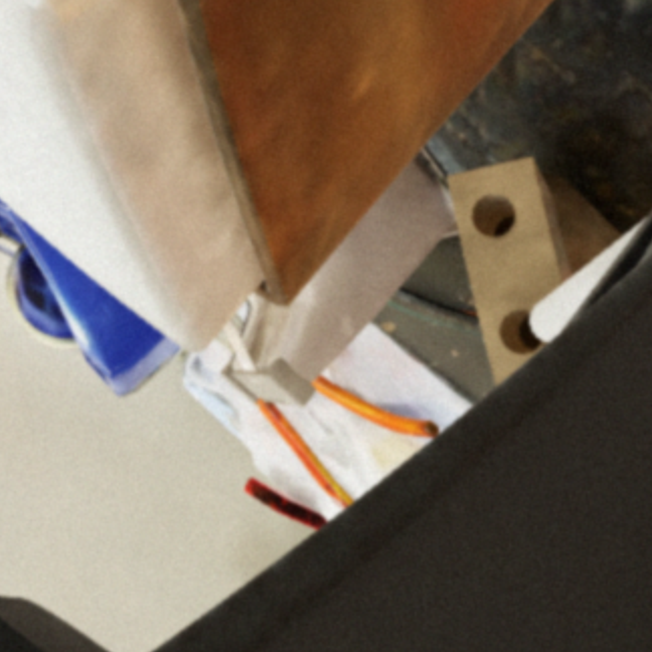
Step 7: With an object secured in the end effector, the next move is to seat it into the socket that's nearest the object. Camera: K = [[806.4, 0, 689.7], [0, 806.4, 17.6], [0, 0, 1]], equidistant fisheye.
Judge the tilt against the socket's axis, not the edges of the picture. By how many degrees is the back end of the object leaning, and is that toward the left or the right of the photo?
17°, toward the right.

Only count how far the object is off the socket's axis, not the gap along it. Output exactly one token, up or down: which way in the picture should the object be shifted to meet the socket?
down

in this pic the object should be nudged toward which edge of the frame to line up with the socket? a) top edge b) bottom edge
b

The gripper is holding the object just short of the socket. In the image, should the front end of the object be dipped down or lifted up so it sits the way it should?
up

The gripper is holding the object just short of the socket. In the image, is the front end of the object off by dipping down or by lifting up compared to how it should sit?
down

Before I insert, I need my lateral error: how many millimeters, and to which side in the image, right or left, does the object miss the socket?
7.9 mm, right

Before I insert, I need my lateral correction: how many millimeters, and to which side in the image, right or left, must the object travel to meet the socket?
7.9 mm, left

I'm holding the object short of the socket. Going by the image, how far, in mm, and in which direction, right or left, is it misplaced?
7.9 mm, right
